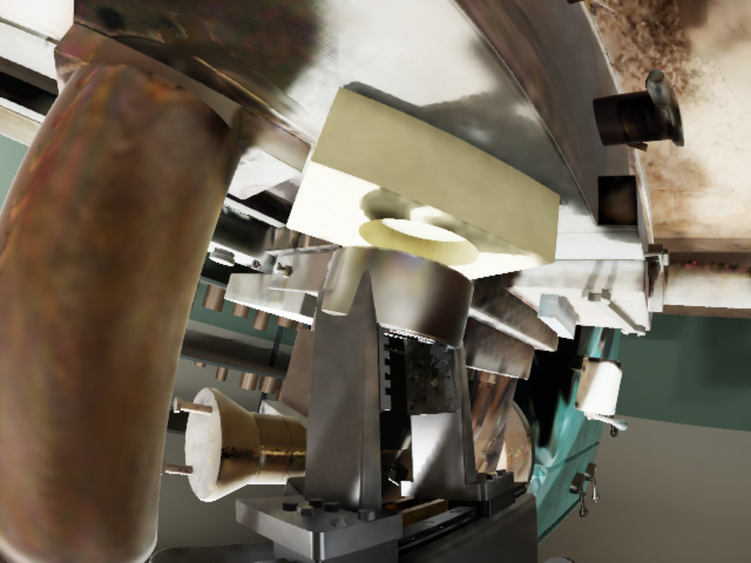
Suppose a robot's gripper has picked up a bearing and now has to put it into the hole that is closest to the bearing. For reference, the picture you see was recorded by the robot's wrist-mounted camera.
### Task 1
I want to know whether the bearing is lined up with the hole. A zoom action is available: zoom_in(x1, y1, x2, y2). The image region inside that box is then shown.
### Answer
zoom_in(260, 0, 640, 380)
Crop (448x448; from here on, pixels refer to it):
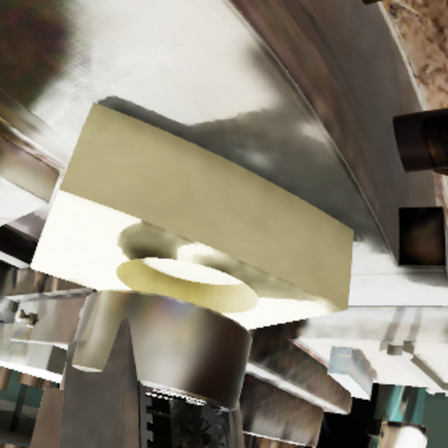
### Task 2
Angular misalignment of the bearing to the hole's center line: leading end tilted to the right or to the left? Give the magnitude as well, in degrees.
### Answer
1° right
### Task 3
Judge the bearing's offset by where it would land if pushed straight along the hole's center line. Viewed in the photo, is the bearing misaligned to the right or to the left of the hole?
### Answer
Left
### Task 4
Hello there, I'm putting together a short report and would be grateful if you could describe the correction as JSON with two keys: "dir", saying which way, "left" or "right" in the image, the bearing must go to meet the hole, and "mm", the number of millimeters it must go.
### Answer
{"dir": "right", "mm": 3.3}
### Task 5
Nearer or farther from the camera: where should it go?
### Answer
farther
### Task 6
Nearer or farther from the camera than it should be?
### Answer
nearer
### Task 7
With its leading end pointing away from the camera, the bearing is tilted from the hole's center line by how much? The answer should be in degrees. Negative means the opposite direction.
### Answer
-1
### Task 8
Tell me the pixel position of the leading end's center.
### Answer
(169, 319)
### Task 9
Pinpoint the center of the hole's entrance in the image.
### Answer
(186, 289)
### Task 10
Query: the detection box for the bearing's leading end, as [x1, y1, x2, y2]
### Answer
[87, 287, 252, 344]
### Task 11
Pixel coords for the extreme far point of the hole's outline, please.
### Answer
(181, 308)
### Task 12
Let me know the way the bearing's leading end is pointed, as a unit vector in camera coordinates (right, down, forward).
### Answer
[0.25, -0.95, 0.18]
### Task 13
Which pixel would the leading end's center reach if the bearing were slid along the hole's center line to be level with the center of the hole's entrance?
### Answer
(182, 259)
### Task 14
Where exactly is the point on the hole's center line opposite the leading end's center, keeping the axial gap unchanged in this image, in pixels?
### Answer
(175, 339)
